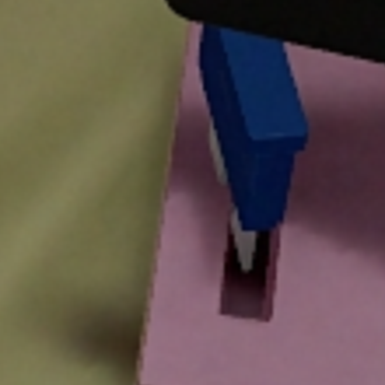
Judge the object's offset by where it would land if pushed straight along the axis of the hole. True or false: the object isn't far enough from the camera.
False

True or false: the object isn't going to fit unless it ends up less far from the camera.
True

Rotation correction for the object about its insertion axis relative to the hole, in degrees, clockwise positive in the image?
+16.7

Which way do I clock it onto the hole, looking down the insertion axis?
Clockwise

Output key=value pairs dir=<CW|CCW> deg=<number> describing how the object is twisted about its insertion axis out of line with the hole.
dir=CCW deg=16.7

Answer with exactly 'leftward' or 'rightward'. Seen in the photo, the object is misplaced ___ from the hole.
leftward

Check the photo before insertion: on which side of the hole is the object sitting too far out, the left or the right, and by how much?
The left, 2 mm

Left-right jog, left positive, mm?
-2 mm
